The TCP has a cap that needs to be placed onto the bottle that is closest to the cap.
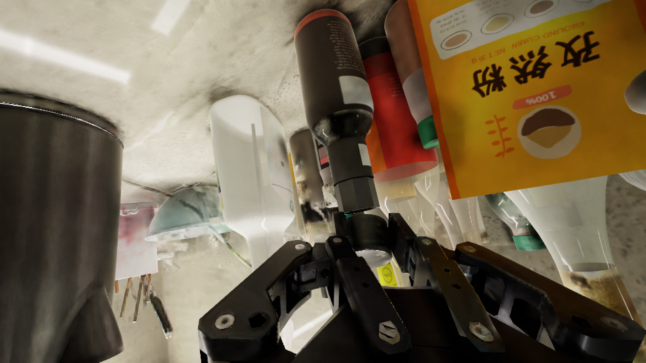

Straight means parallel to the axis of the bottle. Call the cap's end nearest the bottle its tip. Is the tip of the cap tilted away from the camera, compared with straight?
Yes
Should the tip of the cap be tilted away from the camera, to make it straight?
No
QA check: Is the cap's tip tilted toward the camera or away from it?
The tip is tilted 27.9° away from the camera.
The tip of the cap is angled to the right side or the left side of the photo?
It is angled to the right side.
